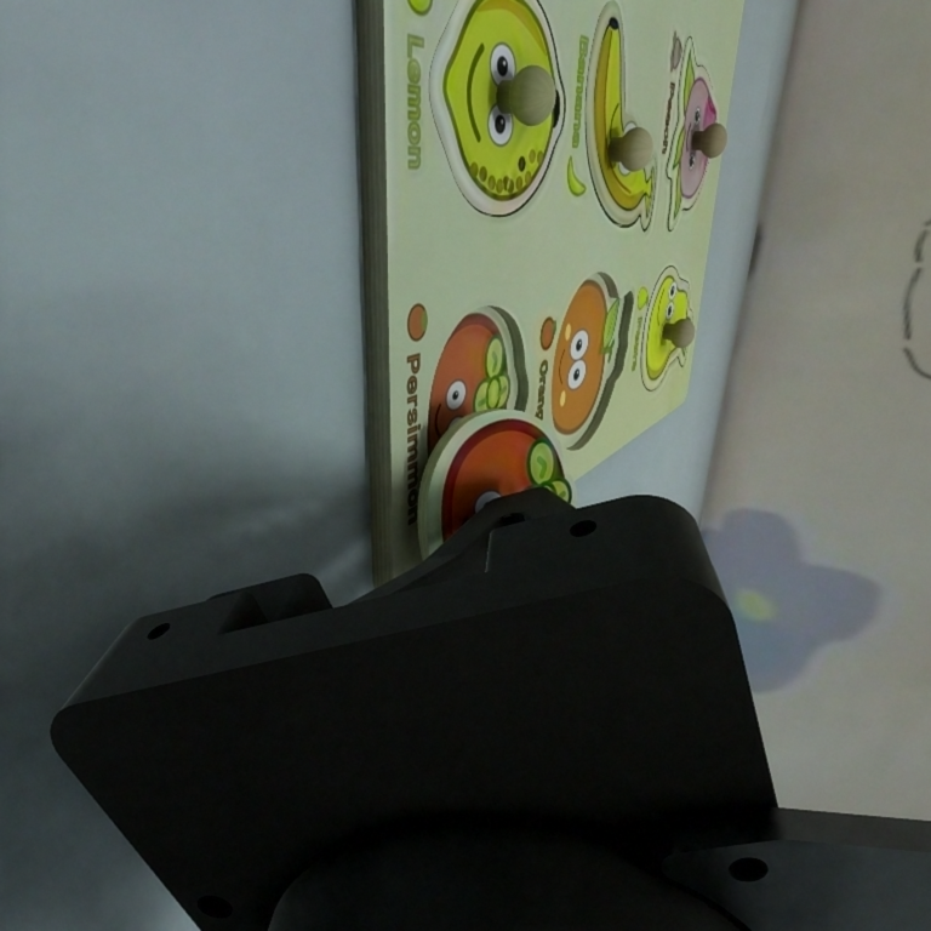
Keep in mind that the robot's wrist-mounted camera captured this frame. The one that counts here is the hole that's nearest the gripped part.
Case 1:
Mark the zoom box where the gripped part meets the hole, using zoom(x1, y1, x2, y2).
zoom(190, 130, 770, 710)
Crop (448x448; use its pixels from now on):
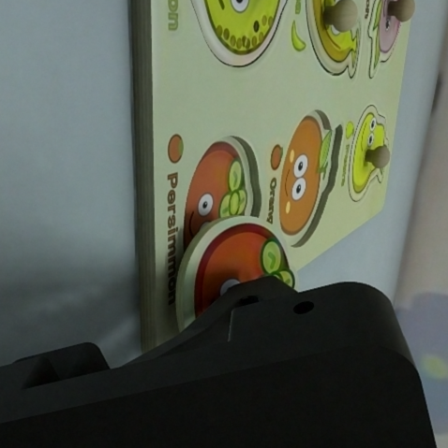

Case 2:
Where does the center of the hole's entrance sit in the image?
(224, 218)

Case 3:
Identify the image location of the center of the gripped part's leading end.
(237, 296)

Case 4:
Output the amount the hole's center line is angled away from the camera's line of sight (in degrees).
59.7

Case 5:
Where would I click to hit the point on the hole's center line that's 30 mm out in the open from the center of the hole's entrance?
(305, 236)

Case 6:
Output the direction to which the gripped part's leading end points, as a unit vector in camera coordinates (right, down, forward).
[-0.59, -0.13, 0.79]

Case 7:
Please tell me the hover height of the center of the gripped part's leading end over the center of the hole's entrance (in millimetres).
13.5

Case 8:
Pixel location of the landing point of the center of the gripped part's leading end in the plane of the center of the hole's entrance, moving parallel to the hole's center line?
(203, 286)

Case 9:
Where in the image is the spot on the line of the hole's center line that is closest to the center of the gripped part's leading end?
(259, 226)

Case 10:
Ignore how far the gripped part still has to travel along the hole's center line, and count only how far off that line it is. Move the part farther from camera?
Yes

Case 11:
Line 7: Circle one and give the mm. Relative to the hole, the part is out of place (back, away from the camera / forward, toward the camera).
Forward, toward the camera, 1.9 mm

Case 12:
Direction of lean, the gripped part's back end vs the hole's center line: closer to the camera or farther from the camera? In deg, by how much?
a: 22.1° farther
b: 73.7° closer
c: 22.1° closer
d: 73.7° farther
c

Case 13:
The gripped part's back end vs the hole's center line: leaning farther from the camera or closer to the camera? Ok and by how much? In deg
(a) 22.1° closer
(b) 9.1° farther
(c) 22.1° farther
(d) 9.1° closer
a

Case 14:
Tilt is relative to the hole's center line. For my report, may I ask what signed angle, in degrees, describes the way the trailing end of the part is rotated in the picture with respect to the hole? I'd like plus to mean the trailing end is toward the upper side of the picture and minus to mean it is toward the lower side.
+1.9°

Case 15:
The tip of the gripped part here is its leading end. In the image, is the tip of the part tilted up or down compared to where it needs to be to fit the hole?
down
